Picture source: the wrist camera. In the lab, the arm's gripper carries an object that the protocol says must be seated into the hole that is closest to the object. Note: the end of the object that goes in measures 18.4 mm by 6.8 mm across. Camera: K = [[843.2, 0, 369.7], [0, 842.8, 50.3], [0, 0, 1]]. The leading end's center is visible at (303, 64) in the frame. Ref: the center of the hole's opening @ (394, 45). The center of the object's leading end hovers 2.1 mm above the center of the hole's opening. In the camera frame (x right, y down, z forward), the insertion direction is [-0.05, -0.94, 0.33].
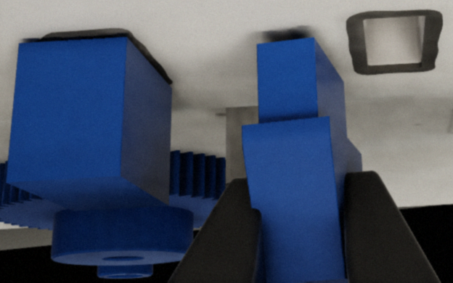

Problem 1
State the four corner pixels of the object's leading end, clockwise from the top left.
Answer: (256, 44), (314, 37), (343, 81), (294, 87)
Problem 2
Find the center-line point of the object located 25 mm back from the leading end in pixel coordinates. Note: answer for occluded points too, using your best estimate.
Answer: (312, 271)
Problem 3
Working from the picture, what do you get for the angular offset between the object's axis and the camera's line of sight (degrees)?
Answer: 71.7 degrees
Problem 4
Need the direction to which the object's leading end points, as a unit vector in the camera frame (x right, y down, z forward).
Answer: [-0.07, -0.94, 0.32]
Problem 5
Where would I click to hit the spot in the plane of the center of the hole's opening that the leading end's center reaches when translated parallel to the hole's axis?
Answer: (303, 48)
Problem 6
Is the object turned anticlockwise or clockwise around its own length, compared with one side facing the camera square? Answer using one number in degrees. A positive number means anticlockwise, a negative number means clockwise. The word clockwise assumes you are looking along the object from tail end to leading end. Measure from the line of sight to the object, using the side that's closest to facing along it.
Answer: 12.4
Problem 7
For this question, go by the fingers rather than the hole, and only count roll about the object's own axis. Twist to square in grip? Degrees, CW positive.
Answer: +8.6°
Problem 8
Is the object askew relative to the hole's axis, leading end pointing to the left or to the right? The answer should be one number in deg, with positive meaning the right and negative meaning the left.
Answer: -1.0
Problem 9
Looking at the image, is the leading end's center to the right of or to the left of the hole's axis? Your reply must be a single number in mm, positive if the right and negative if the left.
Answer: -11.5
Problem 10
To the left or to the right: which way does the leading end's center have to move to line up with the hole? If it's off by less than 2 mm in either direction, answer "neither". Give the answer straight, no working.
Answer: right
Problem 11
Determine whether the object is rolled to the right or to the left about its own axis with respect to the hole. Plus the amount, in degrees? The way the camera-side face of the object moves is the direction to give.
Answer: left, 7.4 degrees
